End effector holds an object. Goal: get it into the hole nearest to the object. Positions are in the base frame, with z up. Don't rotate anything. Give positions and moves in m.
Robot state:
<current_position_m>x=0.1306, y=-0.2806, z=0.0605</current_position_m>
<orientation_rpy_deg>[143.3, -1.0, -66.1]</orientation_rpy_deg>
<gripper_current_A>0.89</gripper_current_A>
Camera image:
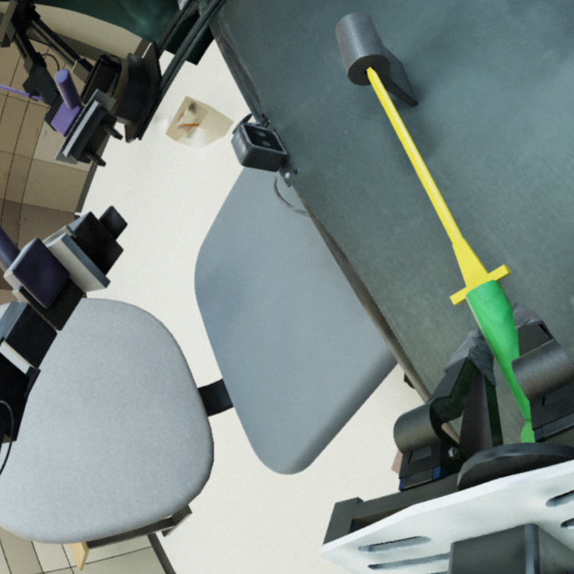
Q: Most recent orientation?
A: [143.3, -1.0, -66.1]

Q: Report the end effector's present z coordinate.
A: 0.0605 m

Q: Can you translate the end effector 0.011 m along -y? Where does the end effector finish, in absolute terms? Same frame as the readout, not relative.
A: x=0.1306, y=-0.2916, z=0.0605
